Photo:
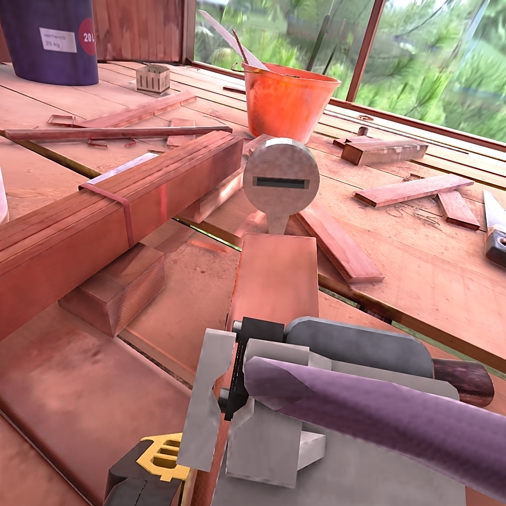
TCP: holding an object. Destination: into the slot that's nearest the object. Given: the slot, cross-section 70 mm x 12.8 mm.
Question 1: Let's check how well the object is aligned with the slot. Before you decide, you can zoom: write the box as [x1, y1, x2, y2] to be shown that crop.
[130, 100, 340, 310]
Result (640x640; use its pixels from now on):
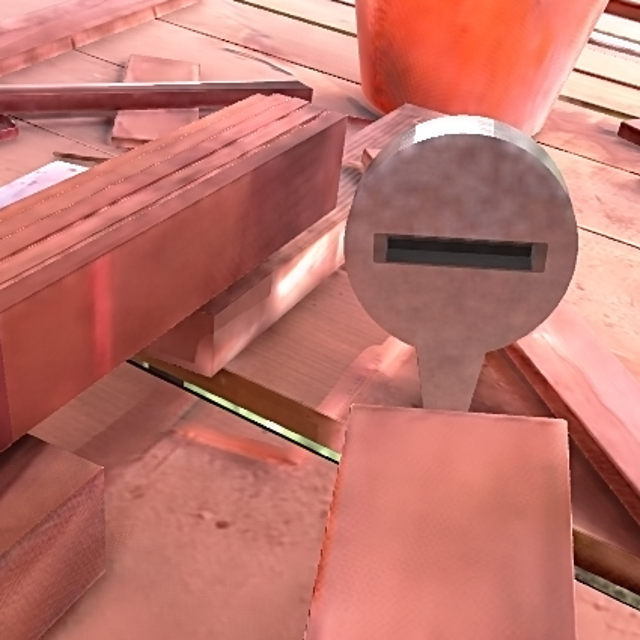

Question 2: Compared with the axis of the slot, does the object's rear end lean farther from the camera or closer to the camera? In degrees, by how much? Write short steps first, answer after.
Leading end at (457, 423)
50 mm back along its center line: (452, 534)
If it were straight, that would be at (455, 522)
The difference has a component of 12.1 px farther from the camera
At about 2.81 px/mm, that's 12.1 / 2.81 = 4.3 mm
Its rear end leans asin(4.3 / 50) = 5° that way, so its leading end points closer to the camera
So: farther, 5°

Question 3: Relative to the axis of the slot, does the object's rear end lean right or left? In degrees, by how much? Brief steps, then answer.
Leading end at (457, 423)
50 mm back along its center line: (452, 534)
If it were straight, that would be at (455, 522)
The difference has a component of 2.9 px left
At about 3.64 px/mm, that's 2.9 / 3.64 = 0.8 mm
Its rear end leans asin(0.8 / 50) = 1° that way, so its leading end points right
So: left, 1°

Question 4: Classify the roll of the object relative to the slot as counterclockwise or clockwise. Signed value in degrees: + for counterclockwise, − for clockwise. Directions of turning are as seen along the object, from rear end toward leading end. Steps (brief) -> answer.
Across its leading end, its midline runs from (351, 415) to (564, 431)
Matched to the slot, that would run from (351, 415) to (564, 431)
So it's rolled about 0°
So: 0

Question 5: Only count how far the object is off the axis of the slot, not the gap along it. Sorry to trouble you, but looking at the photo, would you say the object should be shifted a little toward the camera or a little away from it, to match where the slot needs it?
away

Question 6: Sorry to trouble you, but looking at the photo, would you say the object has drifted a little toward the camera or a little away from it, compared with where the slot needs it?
toward
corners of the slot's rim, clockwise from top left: (385, 235), (536, 244), (532, 270), (384, 261)
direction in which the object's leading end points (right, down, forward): [0.10, -0.65, 0.75]
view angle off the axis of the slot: 22°
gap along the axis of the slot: 162.6 mm
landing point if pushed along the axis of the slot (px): (460, 232)
